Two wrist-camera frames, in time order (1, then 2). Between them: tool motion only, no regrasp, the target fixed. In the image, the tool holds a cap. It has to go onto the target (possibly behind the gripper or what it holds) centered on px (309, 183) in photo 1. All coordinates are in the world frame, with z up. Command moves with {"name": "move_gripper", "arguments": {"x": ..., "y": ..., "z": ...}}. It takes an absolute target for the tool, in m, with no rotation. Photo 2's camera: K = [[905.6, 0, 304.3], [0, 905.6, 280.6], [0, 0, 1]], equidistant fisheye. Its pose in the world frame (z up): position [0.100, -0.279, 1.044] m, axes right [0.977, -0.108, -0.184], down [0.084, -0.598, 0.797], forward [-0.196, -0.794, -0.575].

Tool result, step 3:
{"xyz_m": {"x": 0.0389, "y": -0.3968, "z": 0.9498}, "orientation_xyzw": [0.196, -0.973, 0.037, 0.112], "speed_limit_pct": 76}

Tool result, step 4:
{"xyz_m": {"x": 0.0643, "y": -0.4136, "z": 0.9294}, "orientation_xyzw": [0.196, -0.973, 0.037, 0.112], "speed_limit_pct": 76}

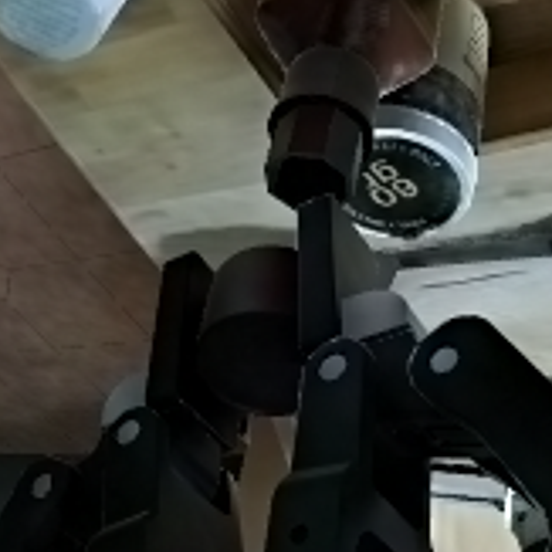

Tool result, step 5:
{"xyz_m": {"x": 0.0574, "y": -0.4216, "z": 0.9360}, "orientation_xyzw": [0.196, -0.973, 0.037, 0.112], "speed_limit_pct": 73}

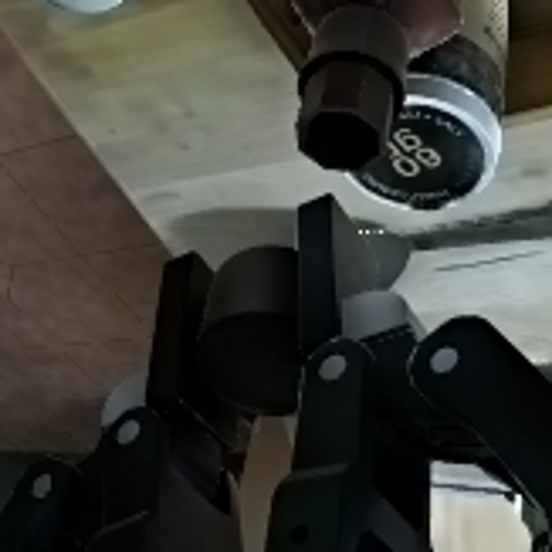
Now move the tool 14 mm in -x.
{"name": "move_gripper", "arguments": {"x": 0.0434, "y": -0.4216, "z": 0.9360}}
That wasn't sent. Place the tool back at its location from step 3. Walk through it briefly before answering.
Now at {"x": 0.0574, "y": -0.4216, "z": 0.9360}
Move by {"x": -0.0185, "y": 0.0248, "z": 0.0138}
x: 0.0574 - 0.0185 = 0.0389
y: -0.4216 + 0.0248 = -0.3968
z: 0.9360 + 0.0138 = 0.9498
Answer: {"name": "move_gripper", "arguments": {"x": 0.0389, "y": -0.3968, "z": 0.9498}}
